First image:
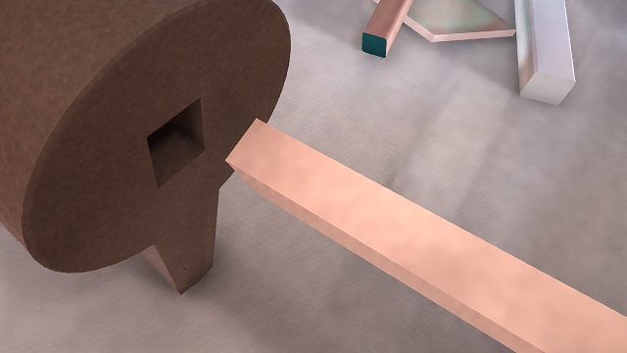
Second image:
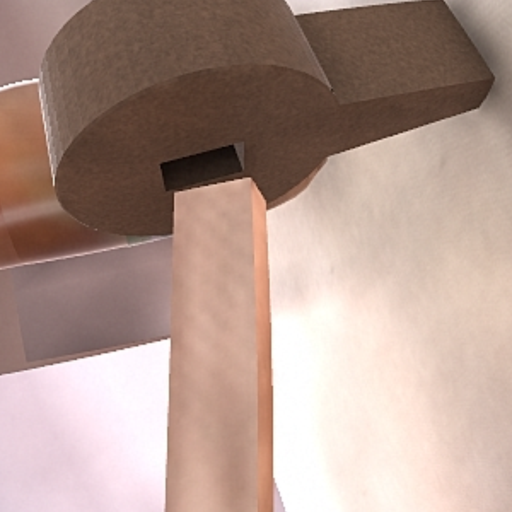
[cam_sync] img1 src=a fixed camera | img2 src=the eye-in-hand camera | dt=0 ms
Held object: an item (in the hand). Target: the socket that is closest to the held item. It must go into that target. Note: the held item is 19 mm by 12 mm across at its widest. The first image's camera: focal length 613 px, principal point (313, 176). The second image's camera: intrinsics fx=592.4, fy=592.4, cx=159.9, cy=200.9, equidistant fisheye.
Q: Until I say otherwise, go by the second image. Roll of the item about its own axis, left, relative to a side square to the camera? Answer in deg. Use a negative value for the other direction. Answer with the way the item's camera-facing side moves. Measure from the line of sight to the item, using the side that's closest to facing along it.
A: 20
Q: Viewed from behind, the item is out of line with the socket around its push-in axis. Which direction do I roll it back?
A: Clockwise
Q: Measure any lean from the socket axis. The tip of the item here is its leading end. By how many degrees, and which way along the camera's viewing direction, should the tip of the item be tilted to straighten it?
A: 4° toward the camera
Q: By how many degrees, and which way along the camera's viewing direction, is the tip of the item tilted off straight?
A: 4° away from the camera
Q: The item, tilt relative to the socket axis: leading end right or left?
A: right
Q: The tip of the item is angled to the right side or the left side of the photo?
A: It is angled to the right side.
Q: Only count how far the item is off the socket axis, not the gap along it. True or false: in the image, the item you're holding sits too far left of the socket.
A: False
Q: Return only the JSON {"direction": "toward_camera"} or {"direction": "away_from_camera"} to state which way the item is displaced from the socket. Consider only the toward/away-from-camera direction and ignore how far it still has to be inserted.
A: {"direction": "toward_camera"}
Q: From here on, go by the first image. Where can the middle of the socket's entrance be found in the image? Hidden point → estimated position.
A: (178, 144)
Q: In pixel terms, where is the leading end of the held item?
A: (256, 157)
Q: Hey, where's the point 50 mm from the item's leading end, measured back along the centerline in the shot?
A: (437, 262)
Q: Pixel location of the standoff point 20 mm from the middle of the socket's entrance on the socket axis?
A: (238, 197)
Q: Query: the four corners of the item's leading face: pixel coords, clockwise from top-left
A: (256, 118), (284, 154), (256, 192), (225, 160)
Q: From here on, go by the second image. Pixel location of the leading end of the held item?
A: (220, 196)
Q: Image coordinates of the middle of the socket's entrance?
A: (203, 167)
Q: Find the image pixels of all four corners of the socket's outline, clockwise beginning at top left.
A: (159, 163), (244, 141), (243, 171), (165, 191)
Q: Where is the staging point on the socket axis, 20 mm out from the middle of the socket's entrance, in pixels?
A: (224, 233)
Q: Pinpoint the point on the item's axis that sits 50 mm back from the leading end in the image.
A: (221, 406)
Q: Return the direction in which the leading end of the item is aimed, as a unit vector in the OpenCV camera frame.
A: [0.03, -0.87, 0.48]
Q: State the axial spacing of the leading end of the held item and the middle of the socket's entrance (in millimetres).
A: 15.2 mm
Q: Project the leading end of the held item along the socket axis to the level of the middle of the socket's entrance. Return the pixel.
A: (203, 145)
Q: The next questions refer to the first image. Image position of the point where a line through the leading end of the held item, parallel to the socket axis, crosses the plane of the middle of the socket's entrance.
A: (212, 119)
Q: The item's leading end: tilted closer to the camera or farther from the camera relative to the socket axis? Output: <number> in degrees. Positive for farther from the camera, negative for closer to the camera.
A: 13
